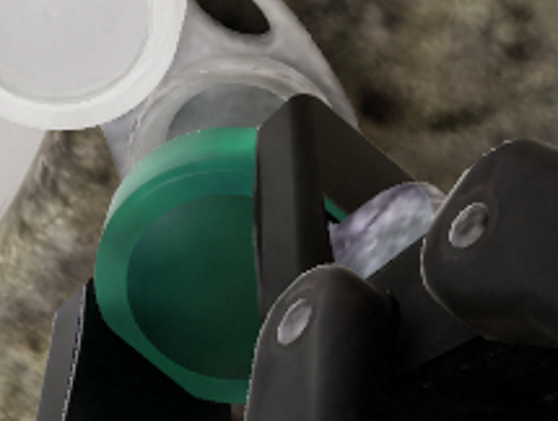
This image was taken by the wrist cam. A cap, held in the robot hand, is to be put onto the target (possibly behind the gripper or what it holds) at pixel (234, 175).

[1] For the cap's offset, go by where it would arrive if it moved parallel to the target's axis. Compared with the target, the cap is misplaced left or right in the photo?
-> Right

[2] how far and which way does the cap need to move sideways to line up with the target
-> 1.2 mm left

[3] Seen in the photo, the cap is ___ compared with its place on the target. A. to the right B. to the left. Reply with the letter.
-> A

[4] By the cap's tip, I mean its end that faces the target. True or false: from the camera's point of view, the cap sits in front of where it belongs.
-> False

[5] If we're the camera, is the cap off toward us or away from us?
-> away from us
